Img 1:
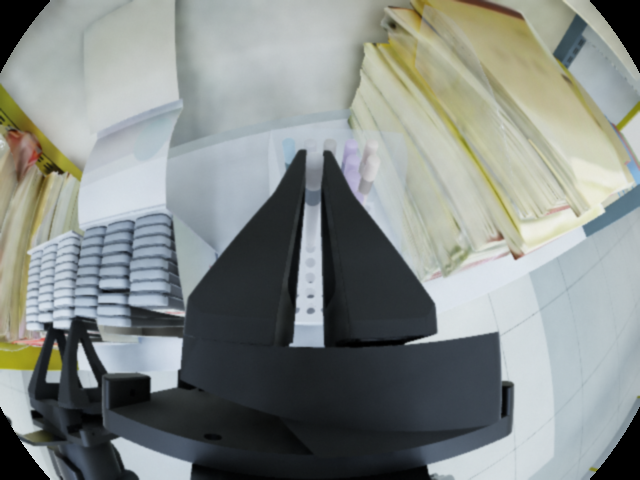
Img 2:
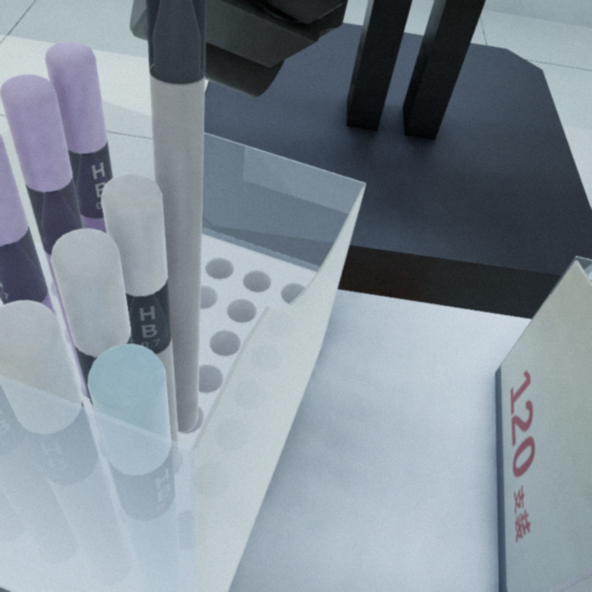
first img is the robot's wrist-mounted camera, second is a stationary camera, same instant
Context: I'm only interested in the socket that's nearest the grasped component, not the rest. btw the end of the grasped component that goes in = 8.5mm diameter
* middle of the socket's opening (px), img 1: [310, 247]
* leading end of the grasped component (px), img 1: [310, 243]
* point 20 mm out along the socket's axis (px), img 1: [310, 240]
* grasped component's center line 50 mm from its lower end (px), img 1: [311, 226]
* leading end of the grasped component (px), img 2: [182, 420]
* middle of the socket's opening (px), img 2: [186, 417]
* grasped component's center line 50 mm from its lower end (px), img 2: [180, 289]
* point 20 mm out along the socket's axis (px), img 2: [185, 380]
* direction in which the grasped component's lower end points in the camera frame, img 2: [-0.12, 0.71, 0.70]
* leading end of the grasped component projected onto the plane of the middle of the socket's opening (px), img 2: [182, 426]
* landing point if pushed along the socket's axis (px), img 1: [310, 245]
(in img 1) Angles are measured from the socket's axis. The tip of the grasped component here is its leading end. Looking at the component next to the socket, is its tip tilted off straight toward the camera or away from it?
Its tip is tilted off away from the camera.
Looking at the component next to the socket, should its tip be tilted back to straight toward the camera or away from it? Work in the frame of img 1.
Its tip should be tilted back toward the camera.
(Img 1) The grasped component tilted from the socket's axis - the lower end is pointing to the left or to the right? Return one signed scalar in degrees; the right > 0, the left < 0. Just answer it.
-1
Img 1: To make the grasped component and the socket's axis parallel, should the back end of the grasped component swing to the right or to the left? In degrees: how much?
left, 1°
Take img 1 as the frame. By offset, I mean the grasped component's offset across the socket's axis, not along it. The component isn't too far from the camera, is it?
Yes, it is.
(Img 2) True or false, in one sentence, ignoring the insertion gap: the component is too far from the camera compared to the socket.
False, it is not too far from the camera.
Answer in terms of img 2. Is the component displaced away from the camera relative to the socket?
No
